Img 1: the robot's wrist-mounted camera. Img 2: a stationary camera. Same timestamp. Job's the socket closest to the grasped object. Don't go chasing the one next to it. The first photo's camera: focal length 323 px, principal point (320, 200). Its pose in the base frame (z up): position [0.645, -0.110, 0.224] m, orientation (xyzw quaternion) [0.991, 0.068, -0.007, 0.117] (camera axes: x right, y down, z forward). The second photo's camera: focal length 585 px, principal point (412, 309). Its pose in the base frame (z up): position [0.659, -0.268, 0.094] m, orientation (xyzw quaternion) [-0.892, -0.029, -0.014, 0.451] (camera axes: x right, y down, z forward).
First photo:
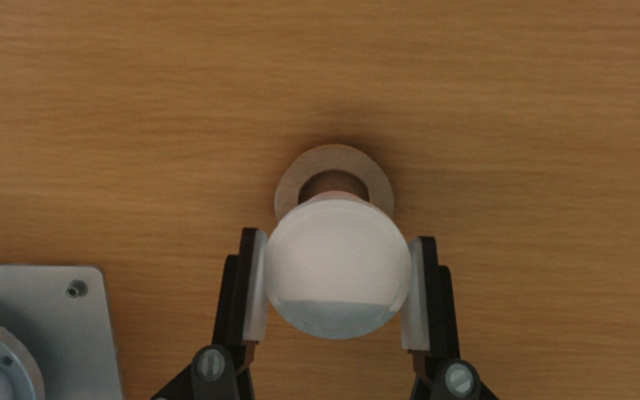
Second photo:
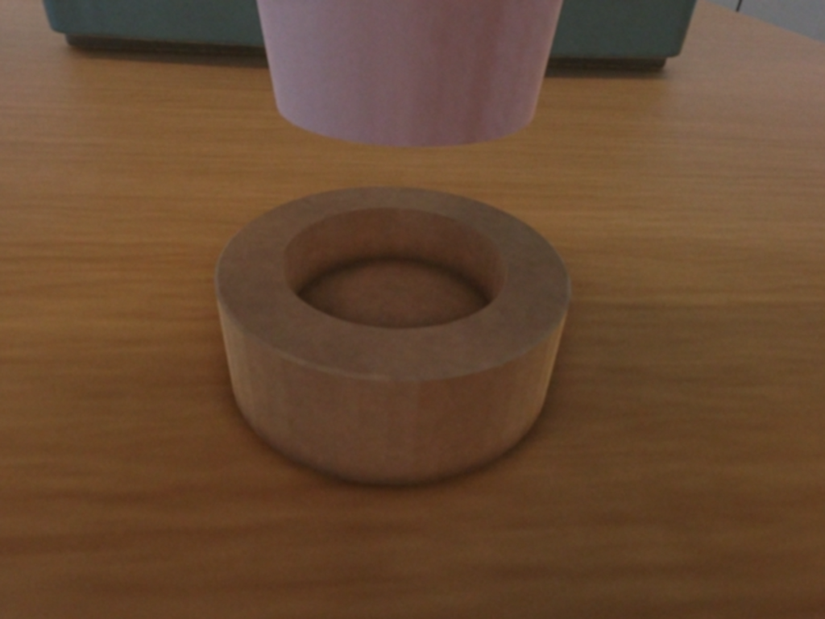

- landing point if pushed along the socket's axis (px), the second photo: (398, 269)
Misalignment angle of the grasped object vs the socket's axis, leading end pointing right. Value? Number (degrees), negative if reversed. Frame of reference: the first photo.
1
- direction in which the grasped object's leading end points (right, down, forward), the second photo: [-0.04, 0.82, 0.57]
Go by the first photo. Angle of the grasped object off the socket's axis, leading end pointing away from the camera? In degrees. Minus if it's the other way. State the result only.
1
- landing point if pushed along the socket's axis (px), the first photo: (334, 214)
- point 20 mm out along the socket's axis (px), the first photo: (334, 216)
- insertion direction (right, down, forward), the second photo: [-0.05, 0.80, 0.59]
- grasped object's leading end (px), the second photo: (406, 102)
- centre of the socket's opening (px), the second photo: (395, 258)
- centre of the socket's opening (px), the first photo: (334, 207)
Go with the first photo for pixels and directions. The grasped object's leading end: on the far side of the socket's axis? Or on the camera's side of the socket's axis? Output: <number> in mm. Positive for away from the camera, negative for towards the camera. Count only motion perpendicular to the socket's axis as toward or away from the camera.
4.4
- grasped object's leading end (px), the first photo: (335, 232)
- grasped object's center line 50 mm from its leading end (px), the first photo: (336, 272)
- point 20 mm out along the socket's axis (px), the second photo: (398, 171)
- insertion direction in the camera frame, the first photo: [0.03, -0.23, 0.97]
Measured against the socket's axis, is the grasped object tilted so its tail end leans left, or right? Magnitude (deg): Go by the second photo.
left, 1 degree
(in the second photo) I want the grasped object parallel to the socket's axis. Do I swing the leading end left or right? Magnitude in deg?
left, 1 degree
